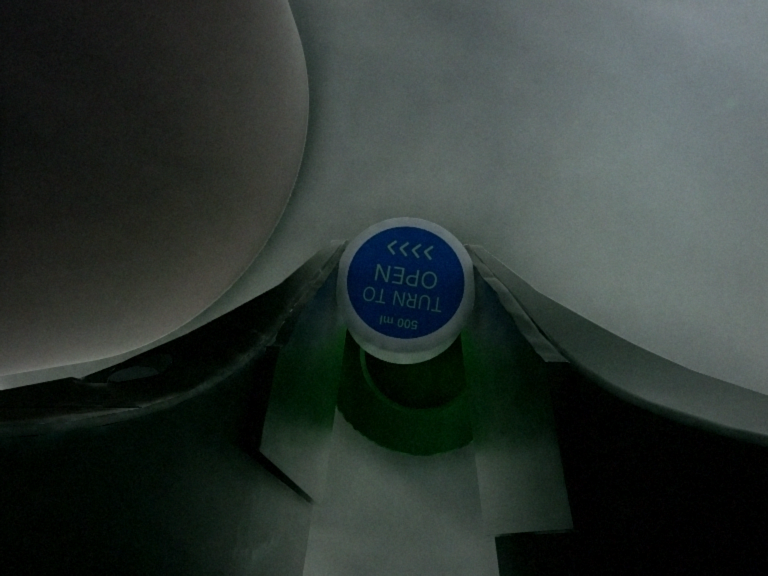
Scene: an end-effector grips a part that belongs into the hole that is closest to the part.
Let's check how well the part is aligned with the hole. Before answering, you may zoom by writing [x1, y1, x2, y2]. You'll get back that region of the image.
[300, 160, 630, 490]
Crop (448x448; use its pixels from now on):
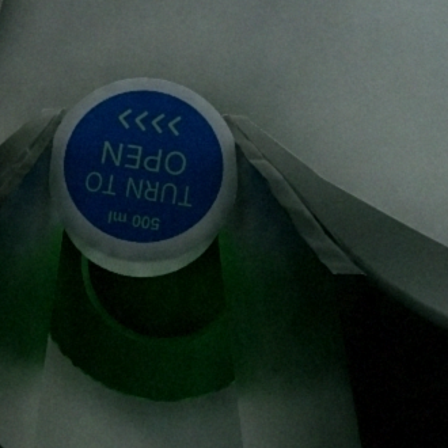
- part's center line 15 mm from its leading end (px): (143, 166)
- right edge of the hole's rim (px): (244, 262)
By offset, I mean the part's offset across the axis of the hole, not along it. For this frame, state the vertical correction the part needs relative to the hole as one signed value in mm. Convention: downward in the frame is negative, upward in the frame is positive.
-13.0 mm
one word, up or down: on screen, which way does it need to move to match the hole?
down
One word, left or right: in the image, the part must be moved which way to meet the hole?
right
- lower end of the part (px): (141, 191)
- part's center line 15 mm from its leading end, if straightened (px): (137, 184)
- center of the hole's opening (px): (162, 262)
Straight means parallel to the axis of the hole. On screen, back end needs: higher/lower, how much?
Lower, 11°
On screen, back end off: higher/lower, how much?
Higher, 11°
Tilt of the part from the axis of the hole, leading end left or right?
left
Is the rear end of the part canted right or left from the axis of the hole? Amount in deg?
right, 4°
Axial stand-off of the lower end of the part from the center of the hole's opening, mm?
Unclear when looking along the axis: roughly 4 to 18 mm. A side view would settle it.
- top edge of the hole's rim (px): (161, 181)
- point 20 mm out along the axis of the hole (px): (159, 267)
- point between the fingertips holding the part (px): (142, 101)
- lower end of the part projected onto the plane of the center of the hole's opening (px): (145, 196)
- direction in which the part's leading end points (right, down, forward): [0.03, 0.28, 0.96]
